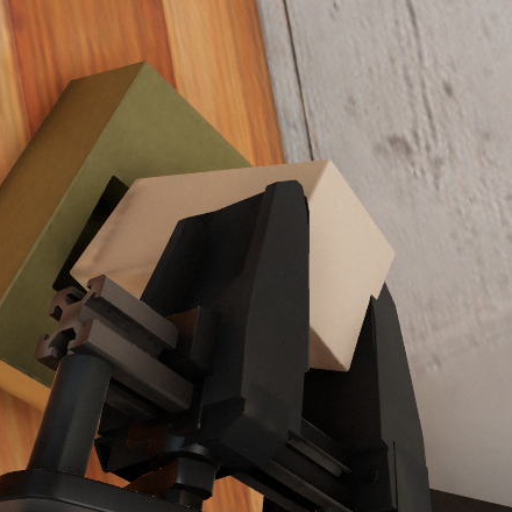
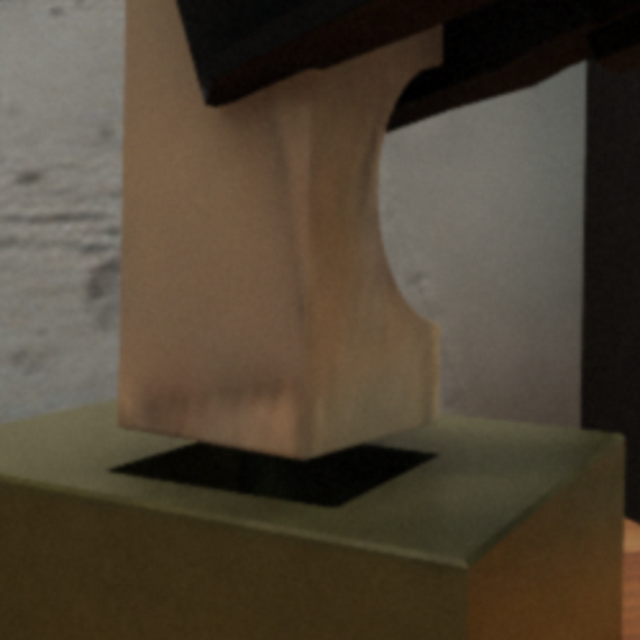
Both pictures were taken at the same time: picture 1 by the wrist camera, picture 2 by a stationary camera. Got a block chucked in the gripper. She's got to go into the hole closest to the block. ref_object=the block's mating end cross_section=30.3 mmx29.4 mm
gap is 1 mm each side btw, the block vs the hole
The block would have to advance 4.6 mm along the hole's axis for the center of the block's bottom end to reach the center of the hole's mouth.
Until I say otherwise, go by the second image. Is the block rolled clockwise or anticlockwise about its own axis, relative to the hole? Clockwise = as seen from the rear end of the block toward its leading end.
clockwise
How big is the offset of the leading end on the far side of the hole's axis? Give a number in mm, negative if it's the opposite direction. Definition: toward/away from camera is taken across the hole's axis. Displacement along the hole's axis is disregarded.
0
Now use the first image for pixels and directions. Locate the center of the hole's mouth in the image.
[127, 261]
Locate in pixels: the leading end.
[139, 262]
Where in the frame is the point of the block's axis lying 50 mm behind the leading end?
[288, 261]
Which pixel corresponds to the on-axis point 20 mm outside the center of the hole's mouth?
[179, 262]
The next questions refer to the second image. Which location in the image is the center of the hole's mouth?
[280, 462]
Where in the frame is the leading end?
[281, 426]
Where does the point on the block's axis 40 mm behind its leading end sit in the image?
[284, 115]
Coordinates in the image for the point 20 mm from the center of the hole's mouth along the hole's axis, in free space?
[282, 306]
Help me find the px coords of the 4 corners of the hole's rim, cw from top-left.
[103, 470], [242, 428], [440, 454], [332, 509]
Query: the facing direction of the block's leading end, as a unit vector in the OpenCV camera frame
[-0.01, 1.00, 0.00]
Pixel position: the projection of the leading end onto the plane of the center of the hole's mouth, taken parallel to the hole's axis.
[281, 462]
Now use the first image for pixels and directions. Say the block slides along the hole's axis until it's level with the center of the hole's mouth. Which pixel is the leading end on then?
[128, 262]
